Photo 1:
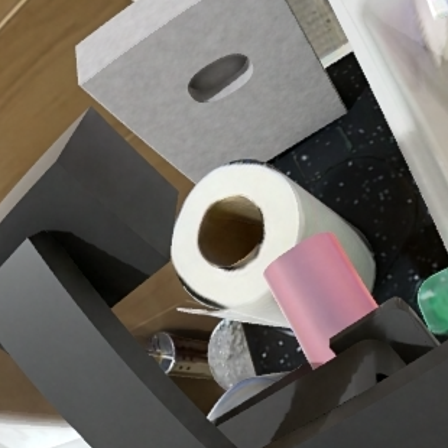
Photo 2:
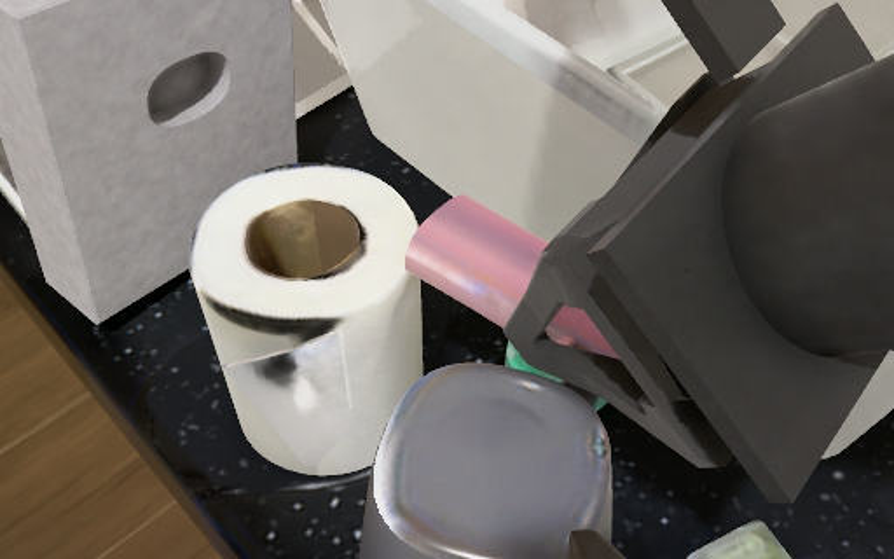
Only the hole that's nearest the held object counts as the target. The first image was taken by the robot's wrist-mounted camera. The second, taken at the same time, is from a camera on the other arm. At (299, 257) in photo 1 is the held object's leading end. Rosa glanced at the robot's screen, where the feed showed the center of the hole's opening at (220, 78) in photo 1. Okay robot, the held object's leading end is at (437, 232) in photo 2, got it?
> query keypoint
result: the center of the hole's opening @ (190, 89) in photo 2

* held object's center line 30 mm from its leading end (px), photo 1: (333, 317)
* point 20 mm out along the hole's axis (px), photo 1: (230, 101)
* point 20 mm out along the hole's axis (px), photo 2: (224, 111)
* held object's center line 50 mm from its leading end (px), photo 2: (566, 308)
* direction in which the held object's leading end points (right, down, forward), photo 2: [-0.80, -0.48, 0.36]
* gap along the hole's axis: 0.124 m
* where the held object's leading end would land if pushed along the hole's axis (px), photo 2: (191, 77)
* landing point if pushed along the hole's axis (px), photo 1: (218, 73)
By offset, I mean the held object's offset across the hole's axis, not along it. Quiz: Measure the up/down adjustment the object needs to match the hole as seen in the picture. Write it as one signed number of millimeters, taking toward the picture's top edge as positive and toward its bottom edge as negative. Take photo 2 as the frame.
-4 mm
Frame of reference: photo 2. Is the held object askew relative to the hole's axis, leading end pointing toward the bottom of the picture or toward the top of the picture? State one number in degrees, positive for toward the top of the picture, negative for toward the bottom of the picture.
-2
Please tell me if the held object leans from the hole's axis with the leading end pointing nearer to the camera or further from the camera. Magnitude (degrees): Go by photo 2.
nearer, 3 degrees
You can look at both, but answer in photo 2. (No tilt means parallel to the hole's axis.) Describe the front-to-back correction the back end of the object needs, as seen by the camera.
Leaning toward the camera
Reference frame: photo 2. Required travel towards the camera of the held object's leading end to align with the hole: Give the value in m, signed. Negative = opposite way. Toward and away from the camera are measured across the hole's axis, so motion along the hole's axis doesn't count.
-0.003
